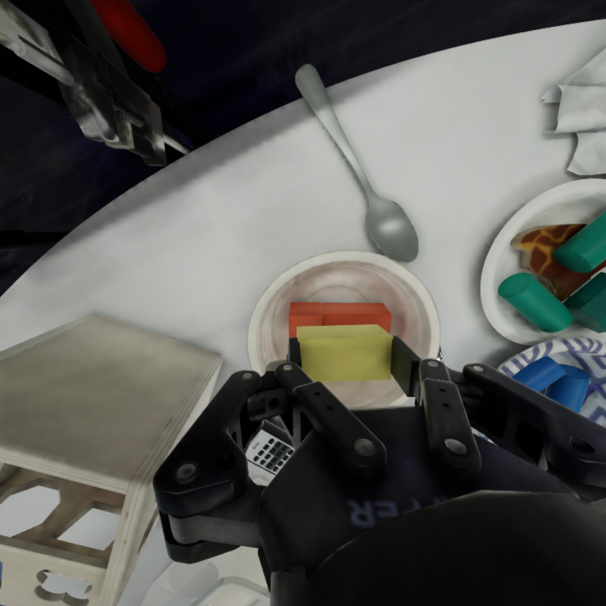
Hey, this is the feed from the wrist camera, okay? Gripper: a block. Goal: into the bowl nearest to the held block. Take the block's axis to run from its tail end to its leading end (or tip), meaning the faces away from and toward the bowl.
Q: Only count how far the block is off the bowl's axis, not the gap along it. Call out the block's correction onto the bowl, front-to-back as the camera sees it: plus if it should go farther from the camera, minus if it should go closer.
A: +12.1 mm
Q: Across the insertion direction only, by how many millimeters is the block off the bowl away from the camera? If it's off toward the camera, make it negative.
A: -12.1 mm
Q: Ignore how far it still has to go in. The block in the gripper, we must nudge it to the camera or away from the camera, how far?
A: Away from the camera, 12.1 mm.
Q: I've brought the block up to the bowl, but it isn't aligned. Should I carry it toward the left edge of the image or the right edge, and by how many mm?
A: The right edge, 3.8 mm
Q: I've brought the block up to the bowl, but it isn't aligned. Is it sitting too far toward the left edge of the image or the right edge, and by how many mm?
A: The left edge, 3.8 mm
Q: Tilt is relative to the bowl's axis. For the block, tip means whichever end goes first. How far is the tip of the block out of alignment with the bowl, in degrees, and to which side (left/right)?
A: 5 degrees, left
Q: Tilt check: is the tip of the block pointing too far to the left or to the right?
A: left
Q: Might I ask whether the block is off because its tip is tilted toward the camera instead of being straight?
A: No
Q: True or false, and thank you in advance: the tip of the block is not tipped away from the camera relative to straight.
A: False
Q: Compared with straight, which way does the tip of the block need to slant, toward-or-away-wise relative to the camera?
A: Toward the camera
